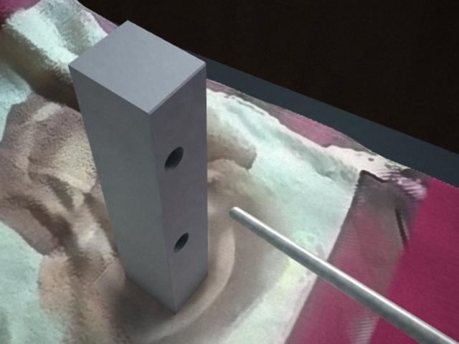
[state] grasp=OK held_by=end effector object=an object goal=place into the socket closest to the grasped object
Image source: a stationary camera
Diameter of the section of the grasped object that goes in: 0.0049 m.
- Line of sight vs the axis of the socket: 65°
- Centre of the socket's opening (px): [174, 159]

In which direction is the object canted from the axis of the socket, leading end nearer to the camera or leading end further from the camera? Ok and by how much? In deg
Further, 2°
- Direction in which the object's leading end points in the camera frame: [-0.80, -0.48, 0.36]
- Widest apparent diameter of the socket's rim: 30 px
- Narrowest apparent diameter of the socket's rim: 13 px
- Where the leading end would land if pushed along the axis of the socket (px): [175, 174]
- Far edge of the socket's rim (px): [179, 163]

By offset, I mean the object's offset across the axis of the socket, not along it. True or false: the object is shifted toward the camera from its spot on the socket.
False

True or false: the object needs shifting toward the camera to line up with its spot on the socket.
True
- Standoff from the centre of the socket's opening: 26.2 mm
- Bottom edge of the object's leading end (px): [228, 216]
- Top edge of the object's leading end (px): [235, 205]
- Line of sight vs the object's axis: 71°
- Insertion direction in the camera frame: [-0.80, -0.49, 0.34]
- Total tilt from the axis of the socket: 2°
